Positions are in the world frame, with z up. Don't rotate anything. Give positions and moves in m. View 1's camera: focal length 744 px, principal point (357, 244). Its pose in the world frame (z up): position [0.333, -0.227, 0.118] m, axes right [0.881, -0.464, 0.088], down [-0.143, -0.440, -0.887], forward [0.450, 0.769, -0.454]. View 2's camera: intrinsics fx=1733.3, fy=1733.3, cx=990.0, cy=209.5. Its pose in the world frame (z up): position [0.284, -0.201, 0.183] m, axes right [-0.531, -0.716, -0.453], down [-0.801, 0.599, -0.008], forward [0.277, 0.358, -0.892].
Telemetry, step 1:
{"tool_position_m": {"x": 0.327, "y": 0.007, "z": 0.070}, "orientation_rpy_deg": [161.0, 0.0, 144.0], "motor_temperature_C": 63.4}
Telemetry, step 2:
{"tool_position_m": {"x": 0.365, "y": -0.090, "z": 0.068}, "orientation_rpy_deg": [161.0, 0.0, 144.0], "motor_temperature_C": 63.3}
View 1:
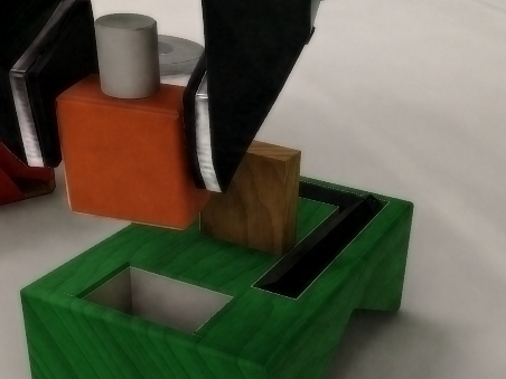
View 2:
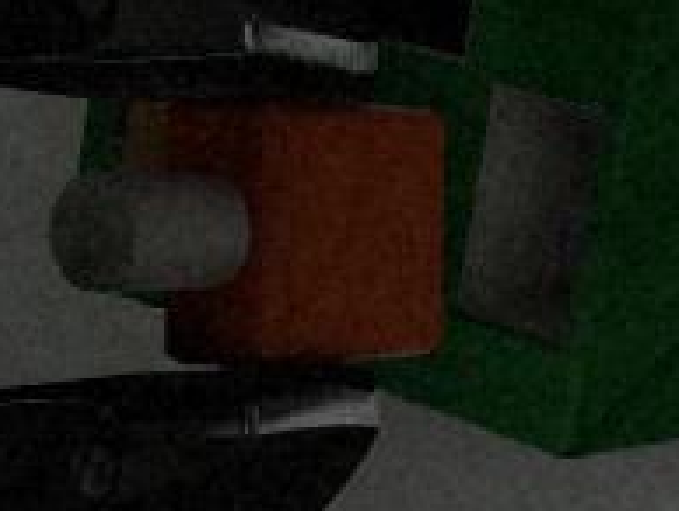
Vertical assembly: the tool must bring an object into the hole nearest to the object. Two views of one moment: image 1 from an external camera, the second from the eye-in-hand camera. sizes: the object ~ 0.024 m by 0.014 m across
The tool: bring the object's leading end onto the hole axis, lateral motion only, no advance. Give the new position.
{"x": 0.368, "y": -0.090, "z": 0.068}
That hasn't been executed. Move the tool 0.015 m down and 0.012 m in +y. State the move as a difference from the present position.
{"x": 0.000, "y": 0.012, "z": -0.015}
